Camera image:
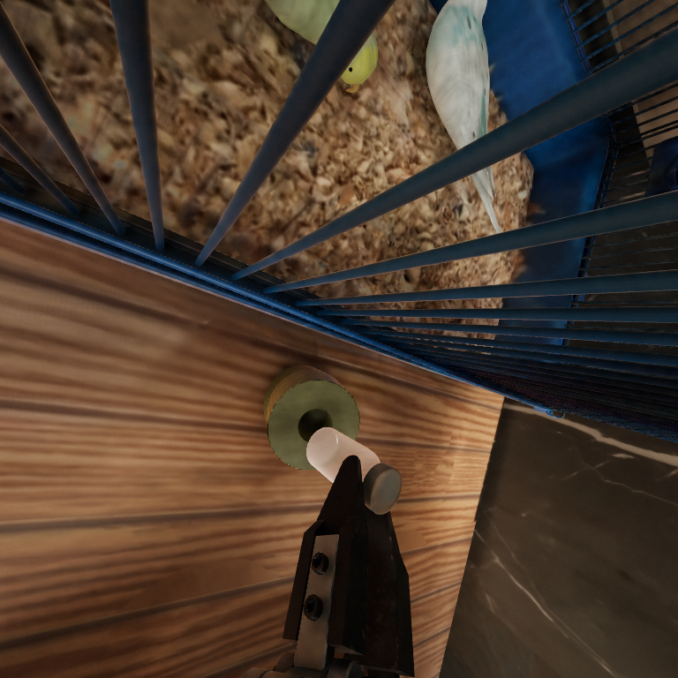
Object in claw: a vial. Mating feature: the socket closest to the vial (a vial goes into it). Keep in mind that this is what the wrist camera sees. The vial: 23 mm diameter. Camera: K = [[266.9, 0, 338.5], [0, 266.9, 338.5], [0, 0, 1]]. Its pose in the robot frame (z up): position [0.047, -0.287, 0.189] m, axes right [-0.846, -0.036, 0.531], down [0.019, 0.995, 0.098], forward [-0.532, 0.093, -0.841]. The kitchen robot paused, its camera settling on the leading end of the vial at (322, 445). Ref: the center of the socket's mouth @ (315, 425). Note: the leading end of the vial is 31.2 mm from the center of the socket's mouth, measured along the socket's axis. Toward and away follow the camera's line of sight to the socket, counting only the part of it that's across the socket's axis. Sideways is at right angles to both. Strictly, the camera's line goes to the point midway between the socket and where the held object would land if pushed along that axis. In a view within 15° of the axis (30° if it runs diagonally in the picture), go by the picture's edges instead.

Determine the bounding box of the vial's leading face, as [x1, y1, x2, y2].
[305, 426, 338, 465]
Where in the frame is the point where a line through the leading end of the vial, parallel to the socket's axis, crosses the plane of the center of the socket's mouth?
(313, 424)
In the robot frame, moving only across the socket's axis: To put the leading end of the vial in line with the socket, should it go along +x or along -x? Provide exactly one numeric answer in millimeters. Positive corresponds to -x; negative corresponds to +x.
1
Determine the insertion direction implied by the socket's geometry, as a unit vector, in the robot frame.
[-0.30, 0.00, -0.95]
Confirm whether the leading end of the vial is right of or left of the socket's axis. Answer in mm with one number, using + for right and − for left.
-1
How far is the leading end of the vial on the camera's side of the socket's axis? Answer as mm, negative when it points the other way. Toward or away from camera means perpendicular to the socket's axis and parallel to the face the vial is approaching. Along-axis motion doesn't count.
2
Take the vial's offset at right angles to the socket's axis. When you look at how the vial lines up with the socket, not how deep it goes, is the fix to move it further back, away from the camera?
Yes
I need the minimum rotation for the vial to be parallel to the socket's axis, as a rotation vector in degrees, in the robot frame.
[-2, 22, 1]
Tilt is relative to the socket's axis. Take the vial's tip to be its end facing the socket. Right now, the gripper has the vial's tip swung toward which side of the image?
Left
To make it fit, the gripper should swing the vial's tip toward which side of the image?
Right
